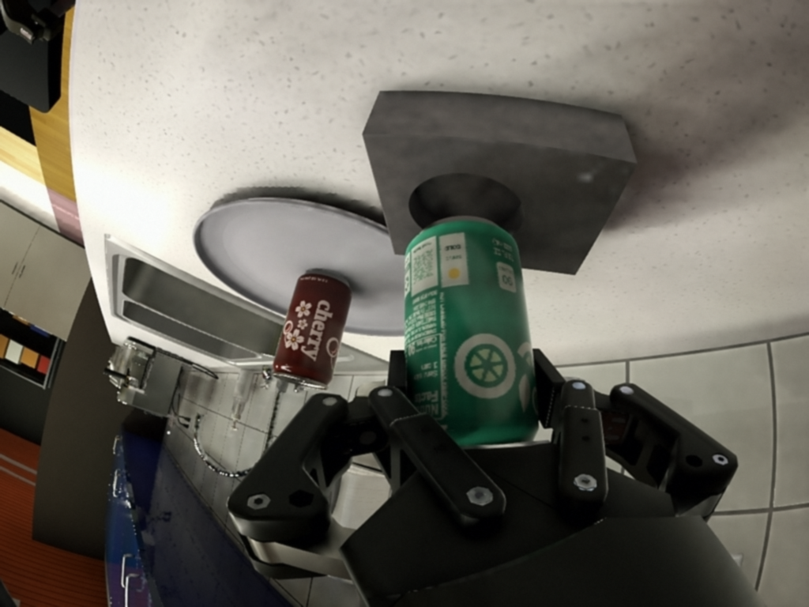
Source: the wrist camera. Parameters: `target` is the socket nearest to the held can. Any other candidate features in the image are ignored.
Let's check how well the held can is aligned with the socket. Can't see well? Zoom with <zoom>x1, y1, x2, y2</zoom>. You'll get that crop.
<zoom>280, 80, 700, 500</zoom>
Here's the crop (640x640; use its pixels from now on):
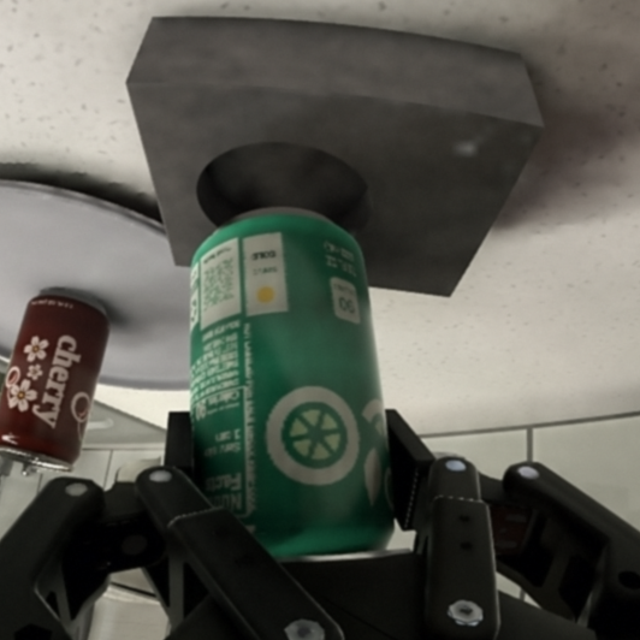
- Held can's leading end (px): [275, 247]
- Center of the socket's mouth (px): [283, 203]
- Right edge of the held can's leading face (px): [343, 247]
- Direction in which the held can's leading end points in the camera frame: [0.01, -0.91, 0.41]
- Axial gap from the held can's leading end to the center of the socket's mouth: 9 mm
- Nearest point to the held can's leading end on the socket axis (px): [281, 225]
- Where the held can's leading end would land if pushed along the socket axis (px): [278, 226]

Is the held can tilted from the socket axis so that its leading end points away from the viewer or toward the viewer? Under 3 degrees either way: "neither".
neither

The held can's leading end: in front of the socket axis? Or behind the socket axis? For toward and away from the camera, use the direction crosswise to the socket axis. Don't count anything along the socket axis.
Behind

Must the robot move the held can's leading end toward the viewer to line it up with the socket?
Yes
